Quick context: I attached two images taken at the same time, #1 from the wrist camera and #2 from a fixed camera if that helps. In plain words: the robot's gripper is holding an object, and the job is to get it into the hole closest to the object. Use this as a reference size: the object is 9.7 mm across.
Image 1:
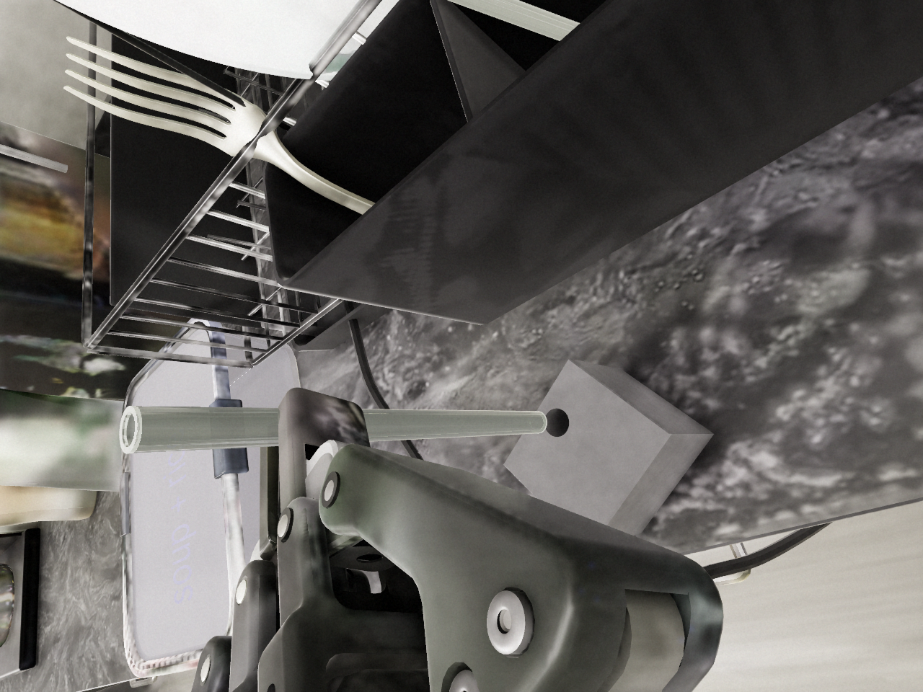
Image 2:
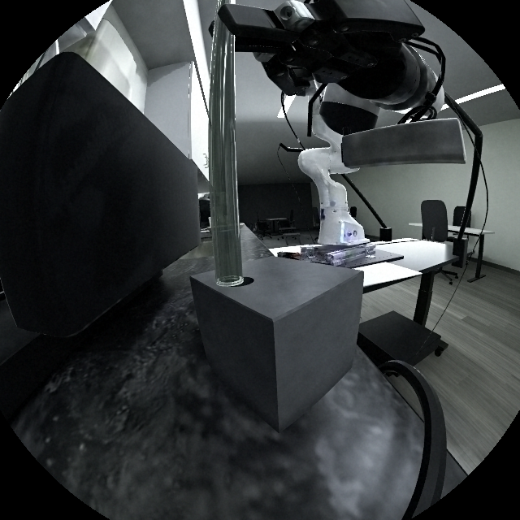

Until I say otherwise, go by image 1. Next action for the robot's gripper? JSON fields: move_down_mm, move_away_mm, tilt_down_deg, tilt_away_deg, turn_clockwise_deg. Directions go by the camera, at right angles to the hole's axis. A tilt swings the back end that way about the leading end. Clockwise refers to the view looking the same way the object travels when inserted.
{"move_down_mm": -0.1, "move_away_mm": -8.1, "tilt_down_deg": -1, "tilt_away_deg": 1, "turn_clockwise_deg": 0}
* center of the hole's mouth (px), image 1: (556, 422)
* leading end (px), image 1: (537, 422)
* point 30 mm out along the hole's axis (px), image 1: (516, 421)
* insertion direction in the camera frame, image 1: [0.65, 0.12, 0.75]
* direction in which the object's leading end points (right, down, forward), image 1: [0.64, 0.10, 0.76]
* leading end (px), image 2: (229, 281)
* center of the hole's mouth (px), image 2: (238, 281)
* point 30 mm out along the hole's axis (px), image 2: (231, 203)
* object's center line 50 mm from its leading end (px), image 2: (222, 140)
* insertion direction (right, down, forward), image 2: [0.08, 0.97, 0.21]
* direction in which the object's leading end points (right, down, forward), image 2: [0.05, 0.98, 0.20]
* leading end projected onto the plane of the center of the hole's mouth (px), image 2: (230, 288)
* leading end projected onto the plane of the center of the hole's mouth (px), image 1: (540, 422)
